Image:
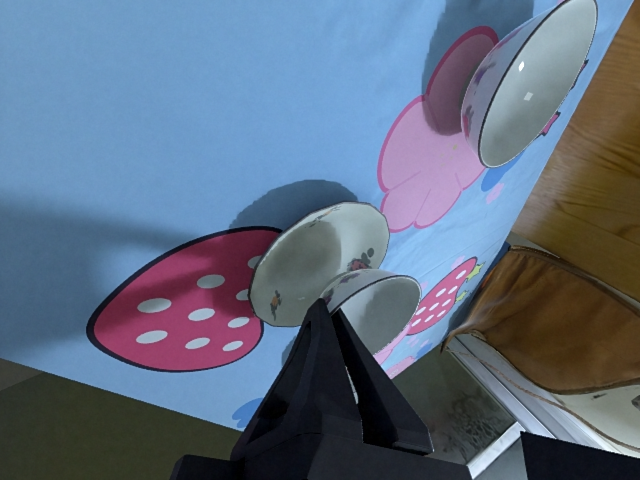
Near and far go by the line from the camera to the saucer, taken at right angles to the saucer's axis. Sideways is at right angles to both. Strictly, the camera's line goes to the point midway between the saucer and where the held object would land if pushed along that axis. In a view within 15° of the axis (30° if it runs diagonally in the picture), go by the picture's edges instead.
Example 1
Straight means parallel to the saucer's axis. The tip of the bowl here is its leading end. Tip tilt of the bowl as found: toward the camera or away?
As found, the tip is tilted 5.1° away from the camera.
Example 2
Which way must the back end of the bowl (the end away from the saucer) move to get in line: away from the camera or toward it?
Away from the camera
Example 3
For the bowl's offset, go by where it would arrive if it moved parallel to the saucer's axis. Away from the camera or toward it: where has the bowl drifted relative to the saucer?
Away from it
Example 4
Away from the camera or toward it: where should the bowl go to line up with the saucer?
Toward it
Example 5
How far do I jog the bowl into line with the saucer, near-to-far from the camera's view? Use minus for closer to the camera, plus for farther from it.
-24.0 mm
